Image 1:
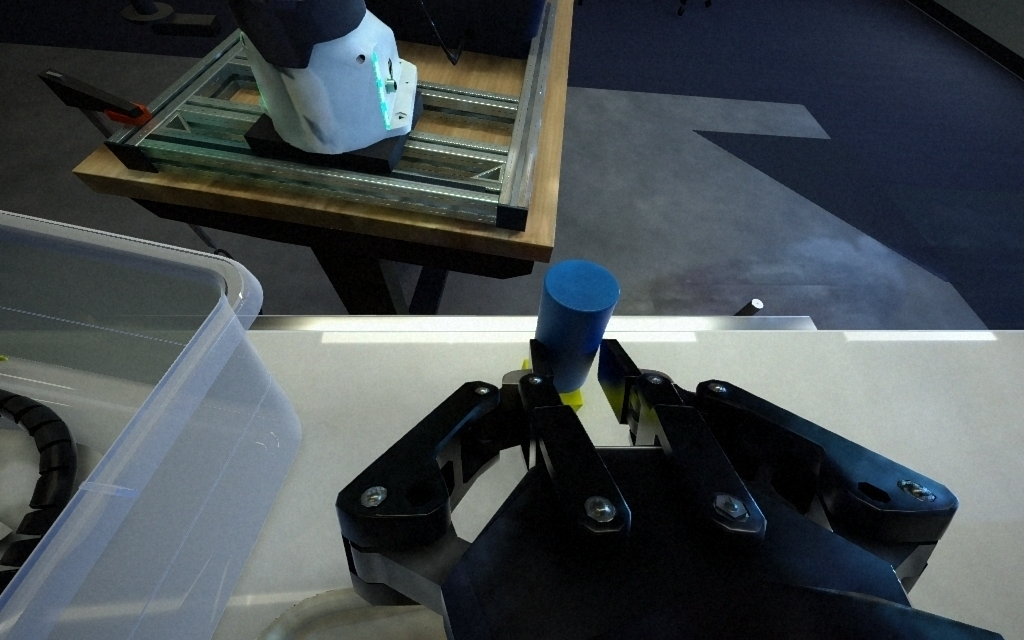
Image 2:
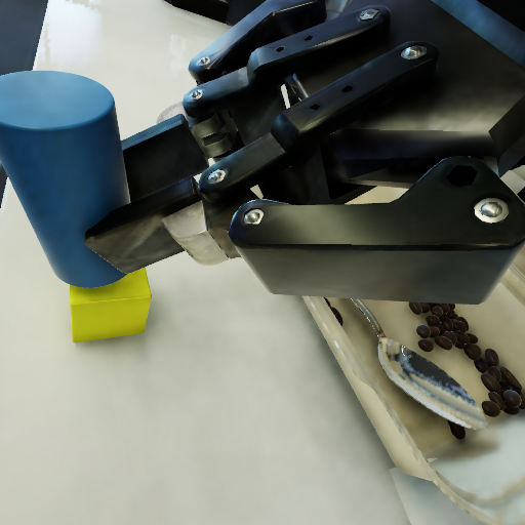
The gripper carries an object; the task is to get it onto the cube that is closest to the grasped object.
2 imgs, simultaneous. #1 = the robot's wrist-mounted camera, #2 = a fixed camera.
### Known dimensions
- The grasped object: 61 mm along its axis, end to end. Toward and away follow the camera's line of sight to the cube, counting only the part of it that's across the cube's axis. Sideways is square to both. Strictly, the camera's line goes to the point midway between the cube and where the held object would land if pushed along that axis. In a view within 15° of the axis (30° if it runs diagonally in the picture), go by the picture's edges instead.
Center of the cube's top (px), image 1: (553, 381)

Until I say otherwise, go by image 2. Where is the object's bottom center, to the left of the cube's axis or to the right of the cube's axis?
Left

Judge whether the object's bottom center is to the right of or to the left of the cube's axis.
Left
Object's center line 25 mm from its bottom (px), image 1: (567, 339)
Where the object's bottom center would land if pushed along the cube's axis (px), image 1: (556, 372)

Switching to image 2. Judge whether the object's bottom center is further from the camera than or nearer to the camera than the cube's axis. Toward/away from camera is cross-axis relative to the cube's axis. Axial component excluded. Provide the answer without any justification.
Further

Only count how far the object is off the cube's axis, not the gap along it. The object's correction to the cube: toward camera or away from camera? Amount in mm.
Toward camera, 2 mm.
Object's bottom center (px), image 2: (96, 256)
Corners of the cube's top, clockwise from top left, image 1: (523, 358), (573, 355), (584, 405), (530, 409)
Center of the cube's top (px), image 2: (109, 271)
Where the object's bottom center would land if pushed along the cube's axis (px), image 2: (96, 267)
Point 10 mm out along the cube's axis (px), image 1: (557, 374)

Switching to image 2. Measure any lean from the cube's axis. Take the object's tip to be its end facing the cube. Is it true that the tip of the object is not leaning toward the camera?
Yes
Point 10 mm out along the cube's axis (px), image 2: (110, 253)
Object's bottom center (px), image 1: (558, 368)
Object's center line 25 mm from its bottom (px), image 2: (81, 206)

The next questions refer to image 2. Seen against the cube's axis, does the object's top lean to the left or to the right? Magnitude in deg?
Left, 10.0 deg

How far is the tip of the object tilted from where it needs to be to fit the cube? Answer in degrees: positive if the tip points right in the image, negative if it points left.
+10.0°
